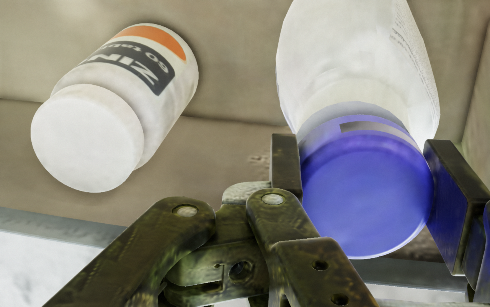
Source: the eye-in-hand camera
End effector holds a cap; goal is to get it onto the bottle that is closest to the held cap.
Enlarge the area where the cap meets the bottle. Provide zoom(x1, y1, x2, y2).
zoom(220, 30, 450, 260)
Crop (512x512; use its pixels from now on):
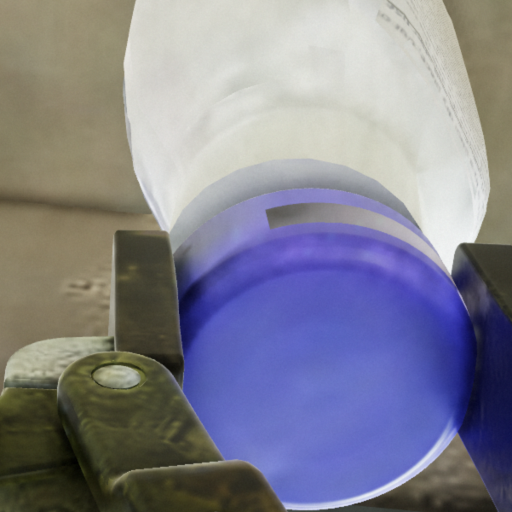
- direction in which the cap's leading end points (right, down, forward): [0.04, -0.45, 0.89]
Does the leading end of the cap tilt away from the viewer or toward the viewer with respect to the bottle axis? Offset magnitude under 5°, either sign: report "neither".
neither
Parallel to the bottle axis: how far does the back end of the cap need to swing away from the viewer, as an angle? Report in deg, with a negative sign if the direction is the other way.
2
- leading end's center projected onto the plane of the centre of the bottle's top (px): [299, 299]
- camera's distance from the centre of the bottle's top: 17.8 cm
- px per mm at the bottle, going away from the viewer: 6.4
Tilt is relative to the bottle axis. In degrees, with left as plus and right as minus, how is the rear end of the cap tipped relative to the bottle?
-9°
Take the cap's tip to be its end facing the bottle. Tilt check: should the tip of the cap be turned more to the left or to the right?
right
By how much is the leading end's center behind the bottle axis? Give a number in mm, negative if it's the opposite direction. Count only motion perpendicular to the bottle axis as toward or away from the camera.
3.0
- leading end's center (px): [298, 320]
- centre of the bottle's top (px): [294, 279]
